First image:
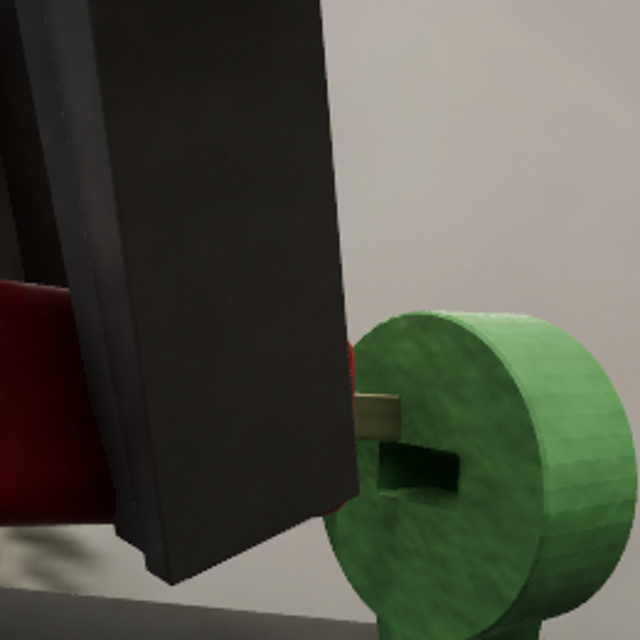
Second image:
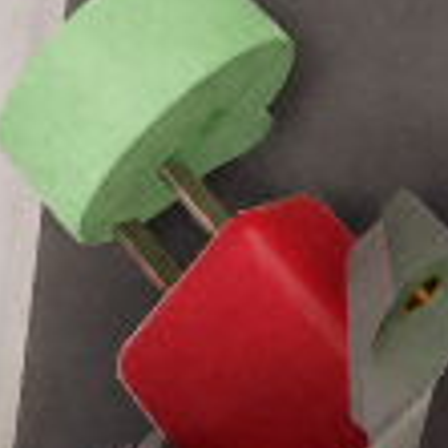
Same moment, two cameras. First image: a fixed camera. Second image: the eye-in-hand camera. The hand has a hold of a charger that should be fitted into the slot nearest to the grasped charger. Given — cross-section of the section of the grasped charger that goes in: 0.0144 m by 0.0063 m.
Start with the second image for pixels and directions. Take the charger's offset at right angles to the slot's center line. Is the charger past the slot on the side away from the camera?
No

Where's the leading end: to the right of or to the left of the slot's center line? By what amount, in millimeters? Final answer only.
left, 10 mm

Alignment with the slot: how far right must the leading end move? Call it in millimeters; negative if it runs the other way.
10

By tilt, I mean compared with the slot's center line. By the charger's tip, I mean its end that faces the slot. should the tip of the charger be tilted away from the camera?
no

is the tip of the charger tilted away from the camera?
yes

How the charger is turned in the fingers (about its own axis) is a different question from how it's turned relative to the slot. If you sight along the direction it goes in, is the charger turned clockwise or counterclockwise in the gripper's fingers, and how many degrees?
Counterclockwise, 15 degrees

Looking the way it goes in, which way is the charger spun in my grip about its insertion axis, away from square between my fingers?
Counterclockwise

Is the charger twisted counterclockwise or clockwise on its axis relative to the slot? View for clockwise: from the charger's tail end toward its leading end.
counterclockwise

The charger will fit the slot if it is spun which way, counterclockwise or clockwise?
clockwise
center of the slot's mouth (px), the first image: [416, 474]
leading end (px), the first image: [368, 421]
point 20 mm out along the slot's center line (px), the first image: [301, 487]
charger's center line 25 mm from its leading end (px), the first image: [219, 416]
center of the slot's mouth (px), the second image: [189, 145]
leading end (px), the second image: [145, 194]
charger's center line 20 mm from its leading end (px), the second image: [232, 296]
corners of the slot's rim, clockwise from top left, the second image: [213, 108], [231, 108], [166, 180], [146, 183]
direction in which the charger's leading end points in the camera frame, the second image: [-0.62, -0.69, 0.38]
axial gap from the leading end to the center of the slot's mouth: 2 mm
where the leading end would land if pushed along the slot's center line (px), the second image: [137, 185]
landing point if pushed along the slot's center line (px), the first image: [377, 420]

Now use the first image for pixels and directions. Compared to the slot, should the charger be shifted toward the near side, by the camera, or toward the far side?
Toward the near side, 7 mm.
